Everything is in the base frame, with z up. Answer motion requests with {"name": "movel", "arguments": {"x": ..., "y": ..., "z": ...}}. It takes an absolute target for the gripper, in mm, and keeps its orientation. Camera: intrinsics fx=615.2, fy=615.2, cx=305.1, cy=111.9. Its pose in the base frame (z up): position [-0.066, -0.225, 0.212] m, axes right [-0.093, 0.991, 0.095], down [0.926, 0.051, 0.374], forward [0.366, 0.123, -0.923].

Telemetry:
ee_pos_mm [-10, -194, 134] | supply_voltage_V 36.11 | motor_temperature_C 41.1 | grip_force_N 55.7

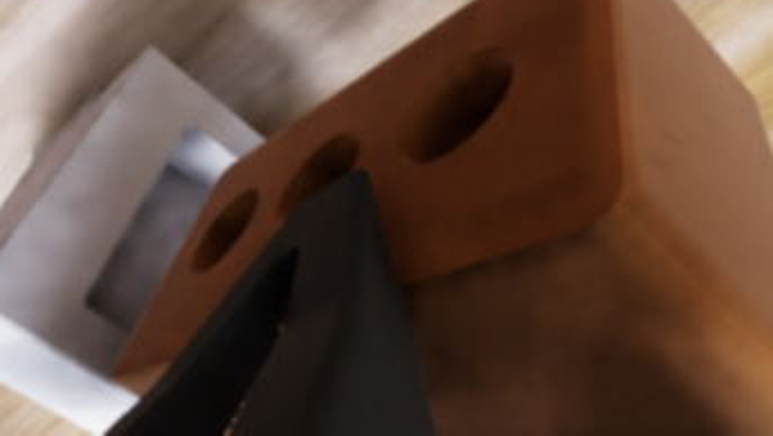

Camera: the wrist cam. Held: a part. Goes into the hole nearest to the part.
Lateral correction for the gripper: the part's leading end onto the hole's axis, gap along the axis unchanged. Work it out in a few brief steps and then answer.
Now at [-10, -194, 134]
Move by [-11, -1, -14]
x: -10 - 11 = -21
y: -194 - 1 = -195
z: 134 - 14 = 120
Final answer: {"name": "movel", "arguments": {"x": -21, "y": -195, "z": 120}}
